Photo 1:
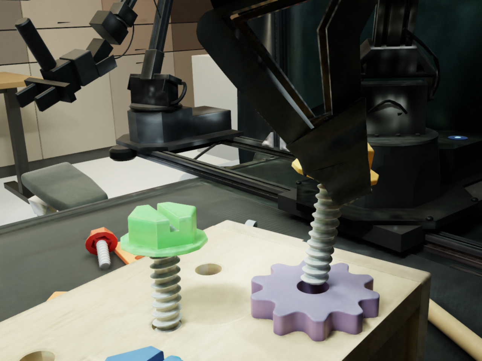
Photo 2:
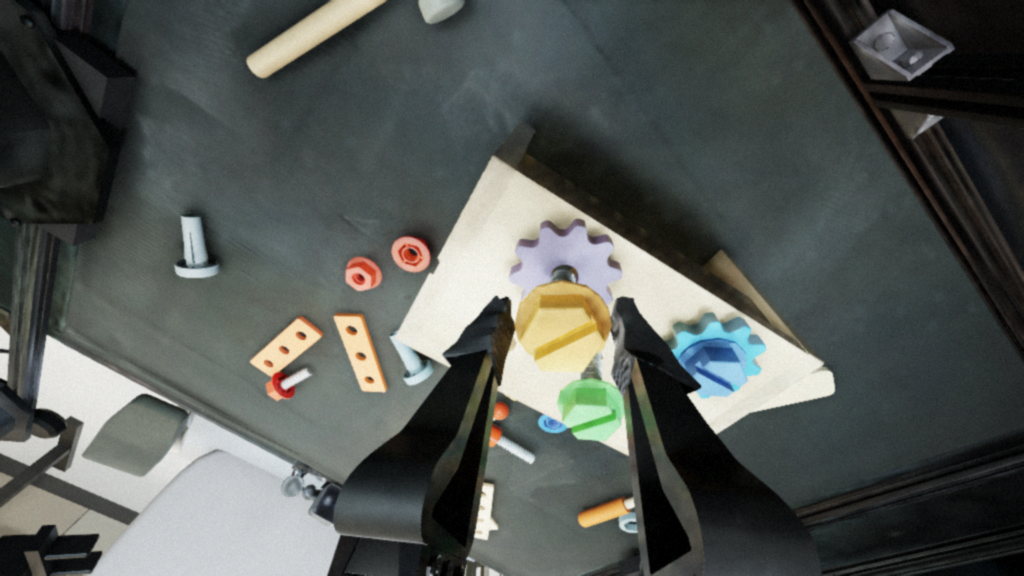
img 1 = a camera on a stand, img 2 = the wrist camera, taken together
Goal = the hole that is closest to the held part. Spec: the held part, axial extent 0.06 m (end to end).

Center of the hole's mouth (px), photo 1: [313, 286]
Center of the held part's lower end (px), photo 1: [312, 280]
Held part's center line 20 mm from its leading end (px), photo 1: [321, 236]
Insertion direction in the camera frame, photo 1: [0.04, 0.96, 0.29]
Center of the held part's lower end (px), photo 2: [563, 279]
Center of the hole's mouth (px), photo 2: [564, 277]
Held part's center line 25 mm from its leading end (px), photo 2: [563, 300]
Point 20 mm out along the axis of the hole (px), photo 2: [564, 300]
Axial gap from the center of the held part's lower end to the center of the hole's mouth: 2.3 mm
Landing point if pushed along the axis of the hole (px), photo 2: [563, 277]
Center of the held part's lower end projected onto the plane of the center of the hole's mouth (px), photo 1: [312, 285]

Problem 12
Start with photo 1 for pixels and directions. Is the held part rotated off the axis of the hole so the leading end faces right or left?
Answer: Left

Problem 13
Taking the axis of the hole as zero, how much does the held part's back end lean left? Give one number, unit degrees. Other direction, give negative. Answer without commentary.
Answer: -10

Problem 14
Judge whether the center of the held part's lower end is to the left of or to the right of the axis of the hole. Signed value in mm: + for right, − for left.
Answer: 0.0

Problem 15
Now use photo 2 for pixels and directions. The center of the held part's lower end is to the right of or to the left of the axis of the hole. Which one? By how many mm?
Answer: 0.3 mm left

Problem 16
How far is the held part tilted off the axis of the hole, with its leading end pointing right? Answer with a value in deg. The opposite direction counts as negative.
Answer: 1

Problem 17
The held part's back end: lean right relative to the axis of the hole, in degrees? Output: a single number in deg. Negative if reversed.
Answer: -1
